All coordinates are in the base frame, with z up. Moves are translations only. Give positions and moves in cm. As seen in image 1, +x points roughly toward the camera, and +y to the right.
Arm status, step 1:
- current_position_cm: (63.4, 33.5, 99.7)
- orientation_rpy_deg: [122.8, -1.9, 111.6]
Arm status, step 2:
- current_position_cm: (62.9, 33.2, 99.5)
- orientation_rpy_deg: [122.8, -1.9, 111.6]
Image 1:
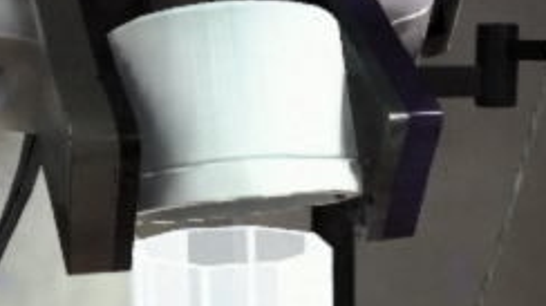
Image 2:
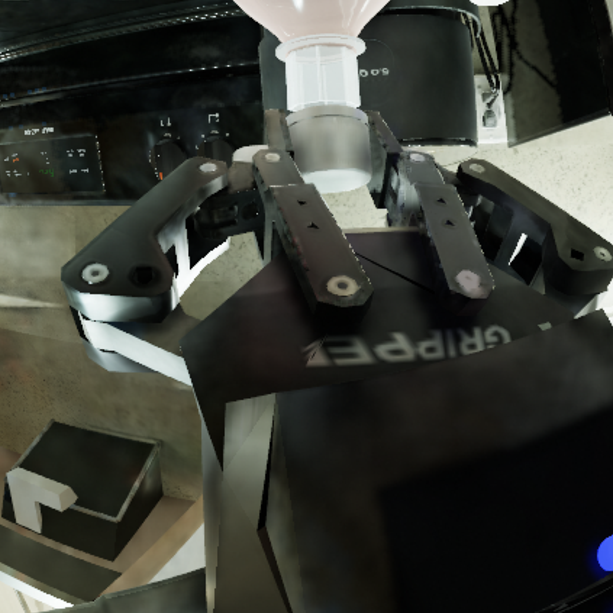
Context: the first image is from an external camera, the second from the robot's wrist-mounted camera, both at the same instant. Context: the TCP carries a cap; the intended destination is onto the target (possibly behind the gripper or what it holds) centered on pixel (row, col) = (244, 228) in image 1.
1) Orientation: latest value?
[122.8, -1.9, 111.6]
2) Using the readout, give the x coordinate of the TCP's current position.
62.9 cm
